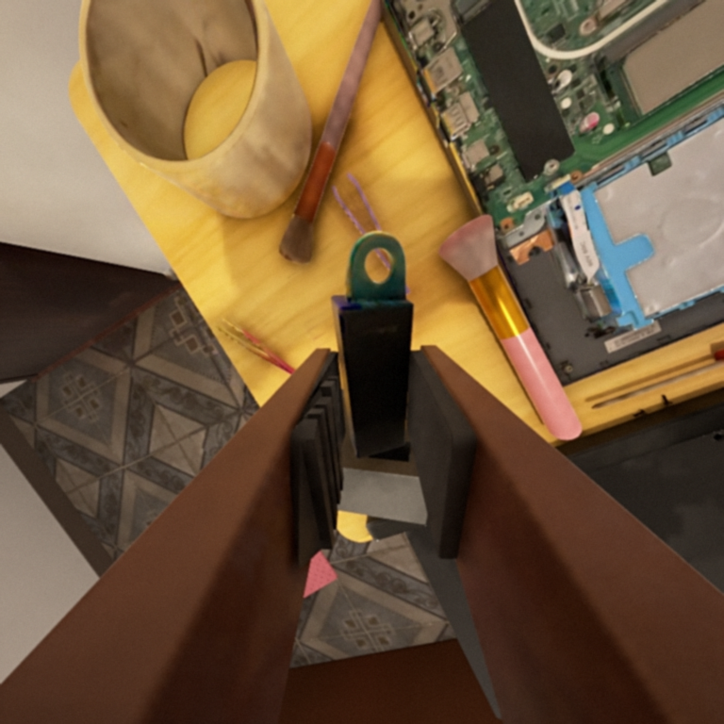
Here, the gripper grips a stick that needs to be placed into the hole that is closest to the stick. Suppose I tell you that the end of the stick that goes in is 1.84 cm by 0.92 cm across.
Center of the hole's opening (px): [387, 449]
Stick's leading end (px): [377, 442]
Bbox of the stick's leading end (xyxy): [350, 427, 405, 460]
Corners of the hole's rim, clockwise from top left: [366, 437], [410, 441], [410, 462], [363, 457]
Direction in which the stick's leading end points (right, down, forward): [0.05, 0.83, 0.55]
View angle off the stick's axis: 37 degrees
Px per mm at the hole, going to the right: 2.4
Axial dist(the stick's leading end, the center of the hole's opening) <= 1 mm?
No
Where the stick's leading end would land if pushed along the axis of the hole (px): [378, 462]
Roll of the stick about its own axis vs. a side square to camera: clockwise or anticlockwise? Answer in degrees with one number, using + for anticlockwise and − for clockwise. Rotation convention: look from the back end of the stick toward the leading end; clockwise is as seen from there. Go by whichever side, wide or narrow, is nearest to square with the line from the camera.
19
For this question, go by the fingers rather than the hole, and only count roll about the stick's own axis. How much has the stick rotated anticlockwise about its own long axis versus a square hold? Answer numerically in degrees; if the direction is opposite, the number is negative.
18
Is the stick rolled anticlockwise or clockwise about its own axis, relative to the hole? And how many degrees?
Anticlockwise, 26 degrees
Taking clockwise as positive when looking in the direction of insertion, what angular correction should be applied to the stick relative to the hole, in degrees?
26°
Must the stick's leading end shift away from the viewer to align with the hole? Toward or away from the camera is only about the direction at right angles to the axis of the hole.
Yes
